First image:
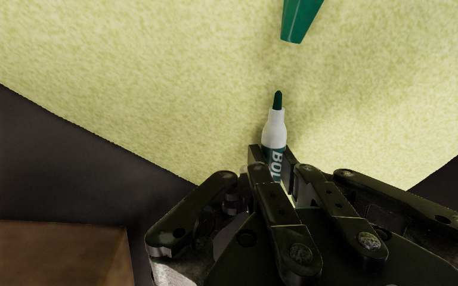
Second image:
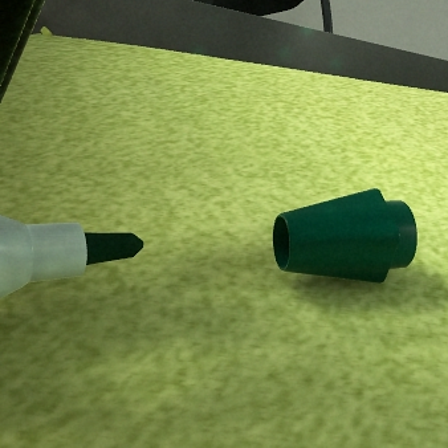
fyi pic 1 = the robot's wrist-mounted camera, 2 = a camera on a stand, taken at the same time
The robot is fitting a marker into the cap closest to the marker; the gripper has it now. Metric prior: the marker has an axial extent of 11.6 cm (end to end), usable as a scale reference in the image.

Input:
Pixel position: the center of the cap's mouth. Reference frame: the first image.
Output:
(290, 41)
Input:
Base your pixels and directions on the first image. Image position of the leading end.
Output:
(278, 90)
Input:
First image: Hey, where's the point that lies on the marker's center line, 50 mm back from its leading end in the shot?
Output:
(271, 157)
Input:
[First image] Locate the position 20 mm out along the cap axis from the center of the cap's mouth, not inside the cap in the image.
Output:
(279, 75)
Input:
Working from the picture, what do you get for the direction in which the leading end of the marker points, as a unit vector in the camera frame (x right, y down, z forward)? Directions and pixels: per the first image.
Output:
[0.00, -0.88, -0.47]
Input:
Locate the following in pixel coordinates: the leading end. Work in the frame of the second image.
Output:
(142, 244)
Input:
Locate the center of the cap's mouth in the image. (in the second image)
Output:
(281, 242)
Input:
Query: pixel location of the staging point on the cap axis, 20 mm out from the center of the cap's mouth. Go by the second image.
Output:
(184, 249)
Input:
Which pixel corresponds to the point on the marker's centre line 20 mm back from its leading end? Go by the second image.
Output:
(32, 253)
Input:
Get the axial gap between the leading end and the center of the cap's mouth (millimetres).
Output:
28.5 mm
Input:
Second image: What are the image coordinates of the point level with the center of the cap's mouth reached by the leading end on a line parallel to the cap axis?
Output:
(284, 234)
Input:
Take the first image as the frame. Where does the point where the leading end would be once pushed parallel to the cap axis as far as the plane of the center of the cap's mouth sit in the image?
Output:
(293, 42)
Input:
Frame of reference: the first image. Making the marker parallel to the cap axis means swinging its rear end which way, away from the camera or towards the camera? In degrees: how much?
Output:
Away, 1 deg
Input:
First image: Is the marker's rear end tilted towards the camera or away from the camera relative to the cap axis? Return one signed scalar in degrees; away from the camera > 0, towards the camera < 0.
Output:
-1
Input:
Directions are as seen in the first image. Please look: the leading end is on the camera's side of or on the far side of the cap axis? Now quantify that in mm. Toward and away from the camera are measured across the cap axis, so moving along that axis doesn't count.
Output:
Camera's side, 1.9 mm
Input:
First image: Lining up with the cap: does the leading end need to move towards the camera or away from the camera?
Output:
Away
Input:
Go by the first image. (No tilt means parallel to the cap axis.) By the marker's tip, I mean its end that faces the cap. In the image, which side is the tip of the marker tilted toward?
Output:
Left
